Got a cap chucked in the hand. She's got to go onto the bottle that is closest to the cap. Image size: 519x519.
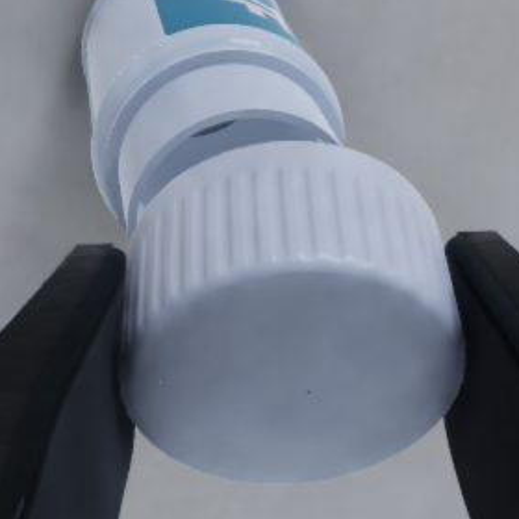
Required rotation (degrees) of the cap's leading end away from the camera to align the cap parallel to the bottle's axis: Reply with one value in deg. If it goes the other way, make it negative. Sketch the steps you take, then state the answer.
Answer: Leading end at (284, 260)
10 mm back along its center line: (290, 326)
If it were straight, that would be at (303, 308)
The difference has a component of 14.5 px away from the camera
At about 7.71 px/mm, that's 14.5 / 7.71 = 1.9 mm
Its tail end leans asin(1.9 / 10) = 11° that way, so its leading end points toward the camera
Final answer: +11

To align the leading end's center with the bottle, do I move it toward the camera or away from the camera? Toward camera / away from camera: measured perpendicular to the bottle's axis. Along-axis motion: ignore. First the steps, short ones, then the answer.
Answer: Leading end at (284, 260), bottle at (247, 218)
Gap along the axis ≈ 16.8 mm
Pushed straight on, it lands at (258, 194)
Its miss has a component of 18.7 px toward the camera
Scale that way ≈ 6.74 px/mm
Offset = 18.7 / 6.74 = 2.8 mm
Final answer: away

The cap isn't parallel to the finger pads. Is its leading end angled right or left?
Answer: left

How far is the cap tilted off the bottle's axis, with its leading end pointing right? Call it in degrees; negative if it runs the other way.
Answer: +12
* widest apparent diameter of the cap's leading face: 312 px
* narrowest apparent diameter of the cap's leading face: 224 px
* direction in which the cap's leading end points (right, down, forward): [-0.09, -0.60, 0.80]
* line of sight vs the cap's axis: 45°
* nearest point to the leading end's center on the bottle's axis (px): (272, 287)
